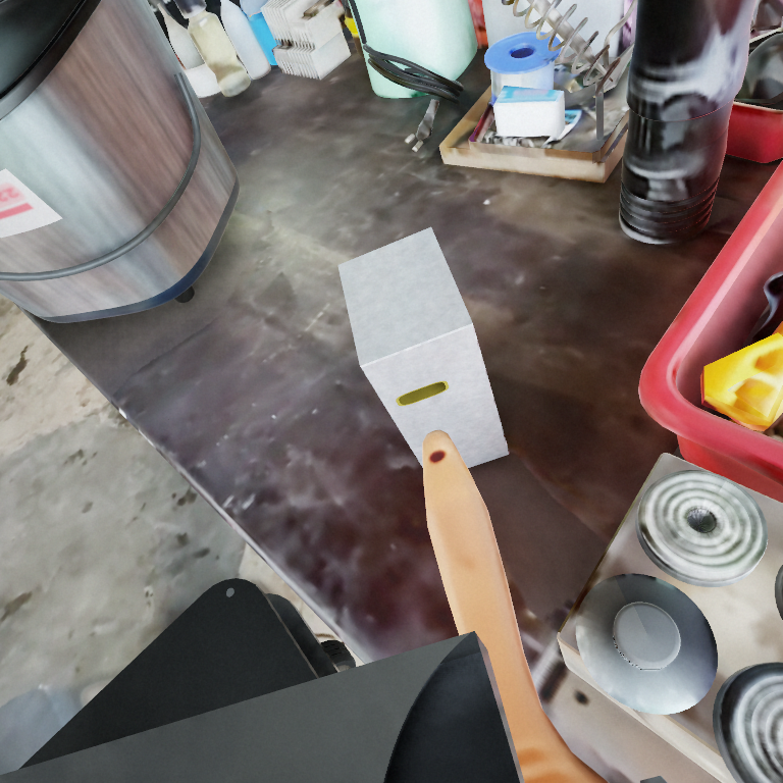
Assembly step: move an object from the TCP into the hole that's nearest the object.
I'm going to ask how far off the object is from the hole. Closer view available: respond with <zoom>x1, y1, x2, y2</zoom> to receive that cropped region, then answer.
<zoom>260, 290, 610, 640</zoom>
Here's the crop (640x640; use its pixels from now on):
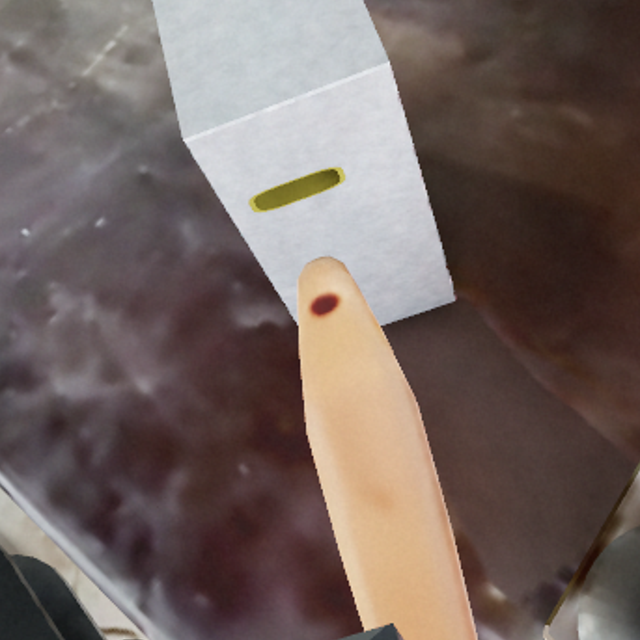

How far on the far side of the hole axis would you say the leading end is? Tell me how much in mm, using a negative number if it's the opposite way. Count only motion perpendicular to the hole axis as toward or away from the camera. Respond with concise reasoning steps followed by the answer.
Leading end at (319, 262), hole at (297, 190)
Gap along the axis ≈ 18.9 mm
Pushed straight in, it lands at (299, 197)
Its miss has a component of 7.2 px away from the camera
Scale that way ≈ 2.48 px/mm
Offset = 7.2 / 2.48 = 2.9 mm
Final answer: 2.9

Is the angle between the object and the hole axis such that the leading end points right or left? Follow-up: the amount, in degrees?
1° right

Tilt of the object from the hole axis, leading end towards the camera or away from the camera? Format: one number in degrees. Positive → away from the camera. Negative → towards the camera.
16

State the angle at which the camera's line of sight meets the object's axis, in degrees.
42

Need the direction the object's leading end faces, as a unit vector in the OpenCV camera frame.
[-0.11, -0.58, 0.80]

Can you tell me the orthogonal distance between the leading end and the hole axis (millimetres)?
2.9
